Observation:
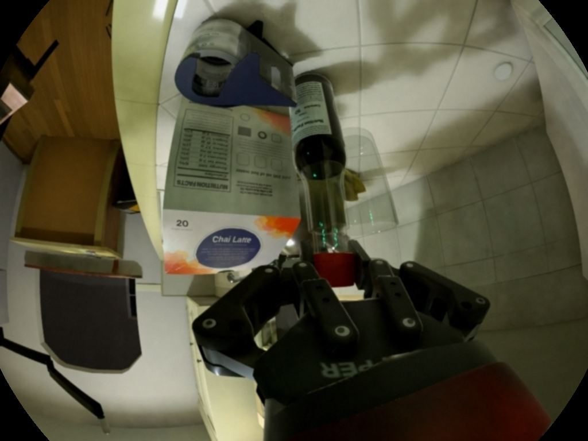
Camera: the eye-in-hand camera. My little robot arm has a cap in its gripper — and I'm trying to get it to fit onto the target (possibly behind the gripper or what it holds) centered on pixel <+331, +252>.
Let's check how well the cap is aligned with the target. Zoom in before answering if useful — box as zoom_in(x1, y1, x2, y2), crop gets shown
zoom_in(300, 210, 400, 310)
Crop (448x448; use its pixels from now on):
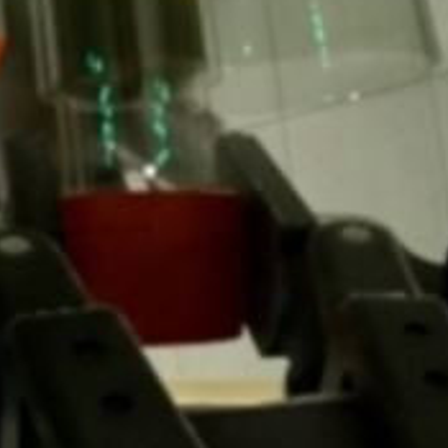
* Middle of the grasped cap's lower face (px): x=141, y=198
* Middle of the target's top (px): x=141, y=188
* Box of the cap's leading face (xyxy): [42, 188, 241, 207]
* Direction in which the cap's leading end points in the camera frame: [0.00, -0.97, 0.23]
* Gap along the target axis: 2.6 mm
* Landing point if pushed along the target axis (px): x=140, y=182
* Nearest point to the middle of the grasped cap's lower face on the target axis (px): x=142, y=203
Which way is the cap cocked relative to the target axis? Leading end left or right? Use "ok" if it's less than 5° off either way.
ok
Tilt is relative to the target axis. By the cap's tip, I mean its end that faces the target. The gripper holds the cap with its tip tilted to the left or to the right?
The tip is tilted to the right.
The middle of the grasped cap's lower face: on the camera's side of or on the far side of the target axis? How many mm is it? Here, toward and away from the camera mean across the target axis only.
Can't tell exactly from this view: somewhere between 21.0 mm to the camera's side and 1.0 mm to the camera's side. I'd look again from closer, or from another side.
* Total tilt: 4°
